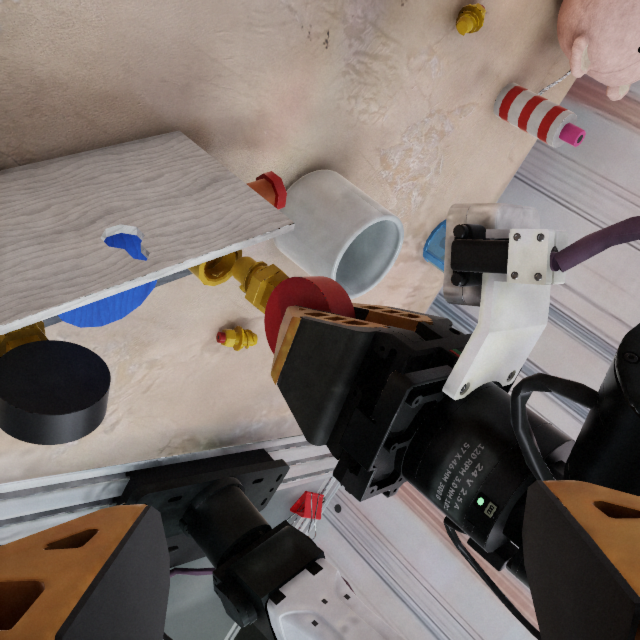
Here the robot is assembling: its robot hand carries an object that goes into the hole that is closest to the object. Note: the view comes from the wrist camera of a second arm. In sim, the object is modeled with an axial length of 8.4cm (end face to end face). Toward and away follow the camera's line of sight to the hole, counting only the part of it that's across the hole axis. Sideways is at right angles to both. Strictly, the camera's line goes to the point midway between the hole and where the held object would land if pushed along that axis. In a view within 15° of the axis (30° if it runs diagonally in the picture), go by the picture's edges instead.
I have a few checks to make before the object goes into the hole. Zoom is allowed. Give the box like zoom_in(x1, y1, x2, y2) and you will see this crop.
zoom_in(190, 200, 320, 330)
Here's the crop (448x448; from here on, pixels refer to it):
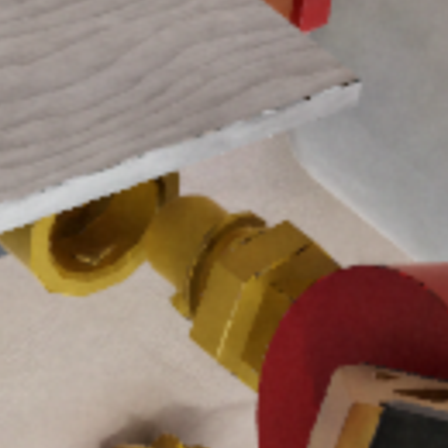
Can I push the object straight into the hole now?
No. Swing the object's rear end 2° toward the bottom of the picture and 3° further from the camera, pivoting on its leading end. Move the object 7 mm toward the bottom of the picture and 5 mm nearer to the camera. Then guide it straight in.
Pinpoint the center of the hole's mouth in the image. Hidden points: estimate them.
[107, 222]
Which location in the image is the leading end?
[176, 229]
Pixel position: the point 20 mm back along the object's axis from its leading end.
[251, 290]
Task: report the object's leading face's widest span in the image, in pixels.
89 px
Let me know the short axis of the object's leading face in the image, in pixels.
58 px
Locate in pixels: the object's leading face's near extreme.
[154, 209]
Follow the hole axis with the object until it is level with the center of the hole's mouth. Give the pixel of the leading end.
[148, 203]
